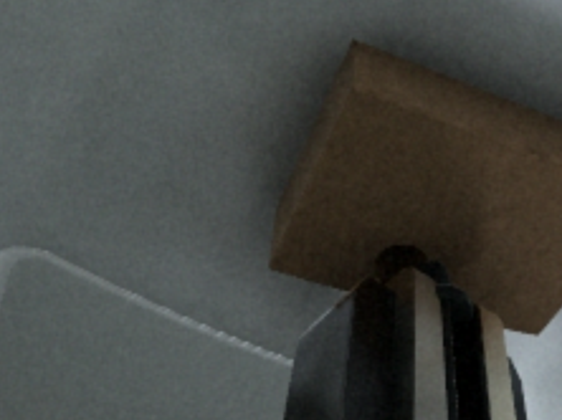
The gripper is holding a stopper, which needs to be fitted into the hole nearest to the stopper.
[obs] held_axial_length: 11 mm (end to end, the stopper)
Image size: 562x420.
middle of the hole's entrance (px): (400, 265)
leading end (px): (428, 271)
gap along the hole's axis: 0.0006 m
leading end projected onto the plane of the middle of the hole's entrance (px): (428, 269)

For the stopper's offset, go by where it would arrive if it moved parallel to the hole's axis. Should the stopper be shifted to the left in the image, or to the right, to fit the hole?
It should be shifted to the left.

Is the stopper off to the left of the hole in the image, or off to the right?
It's off to the right.

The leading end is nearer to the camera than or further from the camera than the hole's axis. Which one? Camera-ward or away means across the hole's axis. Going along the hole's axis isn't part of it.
further
